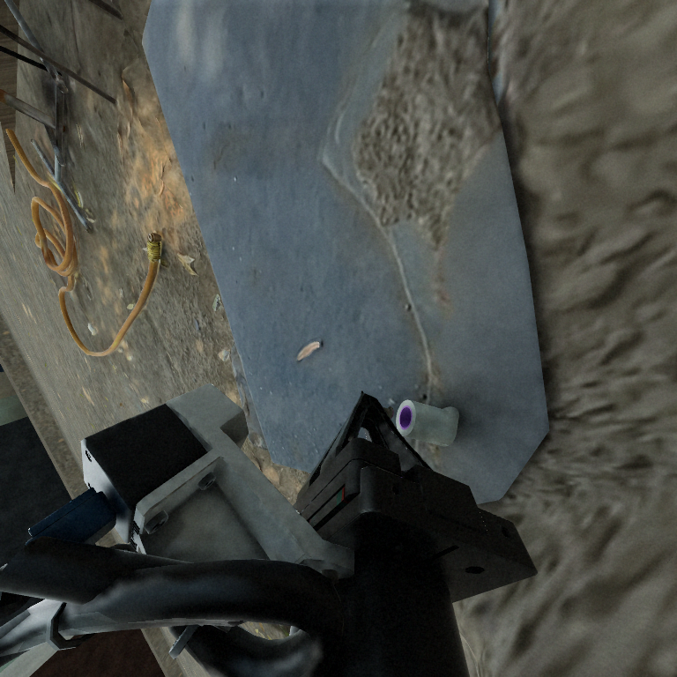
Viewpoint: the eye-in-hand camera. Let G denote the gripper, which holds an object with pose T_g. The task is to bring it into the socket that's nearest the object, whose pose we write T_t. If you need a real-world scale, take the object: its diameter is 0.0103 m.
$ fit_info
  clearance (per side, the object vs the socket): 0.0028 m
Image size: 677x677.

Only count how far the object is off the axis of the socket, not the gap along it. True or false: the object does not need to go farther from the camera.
True
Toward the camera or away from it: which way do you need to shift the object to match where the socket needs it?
Toward
